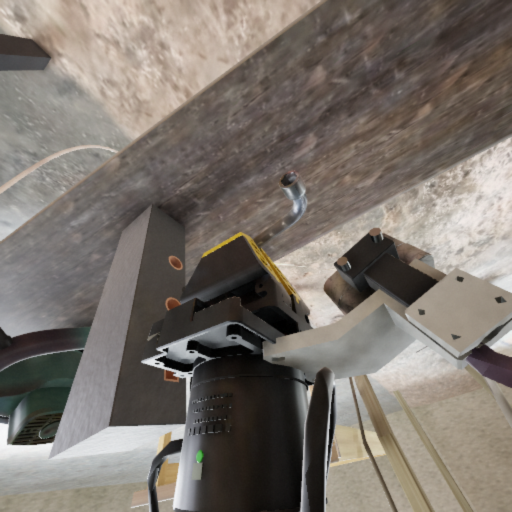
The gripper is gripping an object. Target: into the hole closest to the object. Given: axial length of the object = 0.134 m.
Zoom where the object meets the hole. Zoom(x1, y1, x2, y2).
zoom(140, 250, 240, 350)
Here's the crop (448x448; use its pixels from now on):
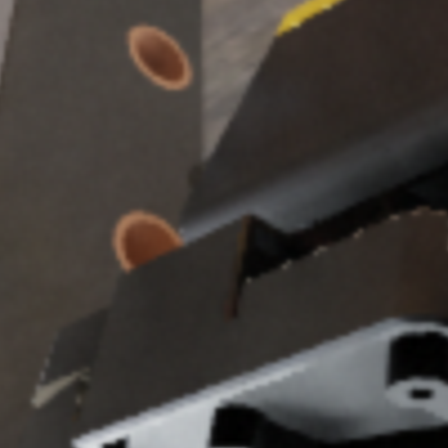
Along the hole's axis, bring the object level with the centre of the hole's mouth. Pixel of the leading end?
[129, 250]
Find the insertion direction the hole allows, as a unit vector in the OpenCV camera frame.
[-0.79, 0.55, 0.27]
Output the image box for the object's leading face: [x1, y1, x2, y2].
[185, 162, 239, 222]
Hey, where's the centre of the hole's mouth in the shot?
[153, 252]
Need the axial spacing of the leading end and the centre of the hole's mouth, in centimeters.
2.4
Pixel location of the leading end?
[212, 192]
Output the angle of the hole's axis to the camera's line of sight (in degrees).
51
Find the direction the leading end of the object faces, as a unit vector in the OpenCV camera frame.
[-0.78, 0.56, 0.26]
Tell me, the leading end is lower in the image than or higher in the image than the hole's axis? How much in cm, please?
0.3 cm higher
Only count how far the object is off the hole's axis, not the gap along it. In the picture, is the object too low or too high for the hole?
It's too high in the picture.
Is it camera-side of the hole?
Yes.
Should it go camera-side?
No.
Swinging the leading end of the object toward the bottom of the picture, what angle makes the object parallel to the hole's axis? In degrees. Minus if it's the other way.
-1
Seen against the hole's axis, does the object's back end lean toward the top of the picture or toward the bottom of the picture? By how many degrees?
1° up
